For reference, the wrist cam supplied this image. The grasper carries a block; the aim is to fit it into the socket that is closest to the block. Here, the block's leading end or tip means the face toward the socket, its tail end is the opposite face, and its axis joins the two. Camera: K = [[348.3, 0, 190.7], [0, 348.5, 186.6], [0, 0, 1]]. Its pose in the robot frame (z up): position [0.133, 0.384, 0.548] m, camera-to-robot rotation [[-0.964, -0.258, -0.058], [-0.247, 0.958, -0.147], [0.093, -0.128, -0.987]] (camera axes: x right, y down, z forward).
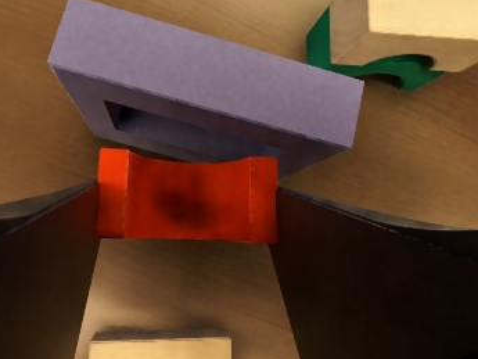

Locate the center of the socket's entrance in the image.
(192, 139)
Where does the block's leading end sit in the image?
(187, 160)
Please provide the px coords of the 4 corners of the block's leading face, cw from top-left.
(99, 146), (278, 156), (254, 170), (111, 162)
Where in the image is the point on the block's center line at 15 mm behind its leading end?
(185, 200)
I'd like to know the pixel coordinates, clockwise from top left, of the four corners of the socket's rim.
(102, 99), (288, 151), (259, 168), (115, 129)
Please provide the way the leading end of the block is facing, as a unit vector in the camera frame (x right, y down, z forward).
[0.04, -0.99, 0.12]
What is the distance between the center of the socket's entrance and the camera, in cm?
13.5 cm
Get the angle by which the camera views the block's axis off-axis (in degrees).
78.7
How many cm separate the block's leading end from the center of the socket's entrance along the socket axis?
0.9 cm
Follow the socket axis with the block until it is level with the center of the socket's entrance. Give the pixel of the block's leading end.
(193, 137)
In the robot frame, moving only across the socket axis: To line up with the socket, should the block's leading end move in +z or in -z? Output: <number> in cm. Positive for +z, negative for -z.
-0.2
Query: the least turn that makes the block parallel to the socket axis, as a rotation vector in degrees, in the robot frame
[1, 0, -12]
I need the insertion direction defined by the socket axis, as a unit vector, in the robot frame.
[0.00, -1.00, 0.00]
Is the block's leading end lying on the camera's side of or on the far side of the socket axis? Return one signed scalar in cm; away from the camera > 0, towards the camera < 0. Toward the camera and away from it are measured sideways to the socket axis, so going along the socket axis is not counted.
-0.2
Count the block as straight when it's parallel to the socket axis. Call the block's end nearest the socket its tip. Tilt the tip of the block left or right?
Right
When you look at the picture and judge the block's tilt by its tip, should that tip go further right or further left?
The tip should go further right.
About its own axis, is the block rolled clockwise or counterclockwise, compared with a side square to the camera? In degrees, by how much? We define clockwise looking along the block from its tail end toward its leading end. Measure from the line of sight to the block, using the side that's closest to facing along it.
4.7 deg clockwise
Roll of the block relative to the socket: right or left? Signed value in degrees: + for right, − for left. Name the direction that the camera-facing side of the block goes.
0.4
